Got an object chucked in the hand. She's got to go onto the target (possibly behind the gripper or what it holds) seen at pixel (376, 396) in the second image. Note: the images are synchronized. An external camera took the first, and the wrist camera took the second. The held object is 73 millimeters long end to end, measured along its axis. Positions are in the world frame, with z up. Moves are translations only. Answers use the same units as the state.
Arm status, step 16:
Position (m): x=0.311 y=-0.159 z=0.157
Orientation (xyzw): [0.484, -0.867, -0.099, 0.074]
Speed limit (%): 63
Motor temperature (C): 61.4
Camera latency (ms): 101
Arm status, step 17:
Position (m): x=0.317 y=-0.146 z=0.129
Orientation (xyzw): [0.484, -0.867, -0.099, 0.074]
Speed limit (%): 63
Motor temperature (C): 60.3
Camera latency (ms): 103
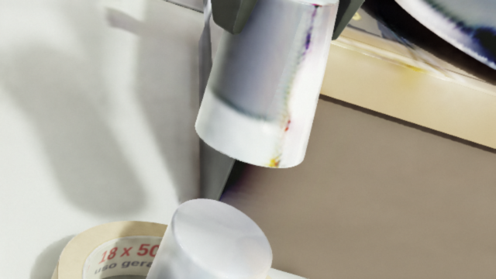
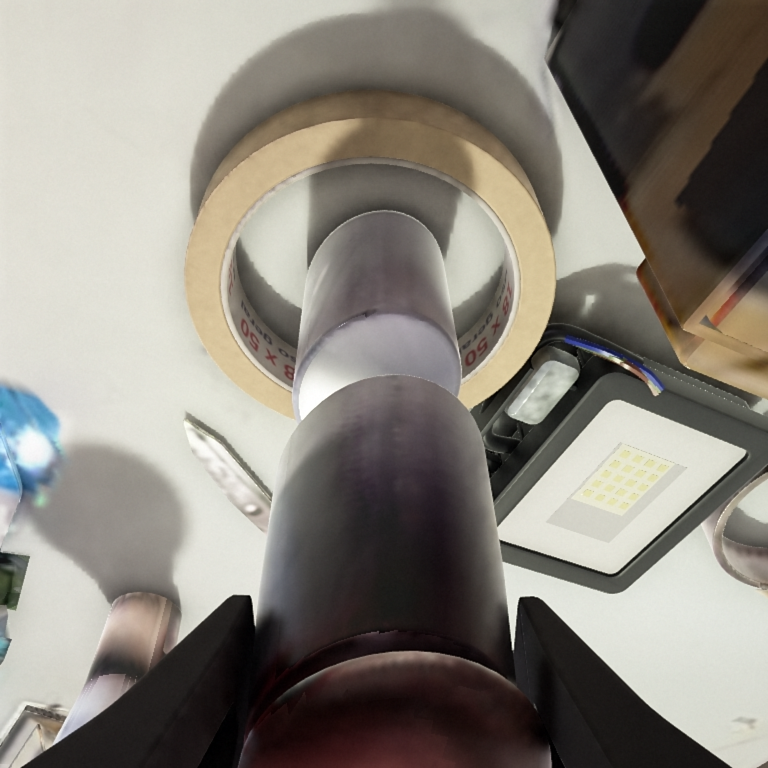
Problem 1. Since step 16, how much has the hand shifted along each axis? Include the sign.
x=0.006 y=0.013 z=-0.028

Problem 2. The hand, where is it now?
x=0.317 y=-0.146 z=0.129

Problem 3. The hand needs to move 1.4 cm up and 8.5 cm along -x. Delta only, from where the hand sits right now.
x=-0.085 y=0.000 z=0.014
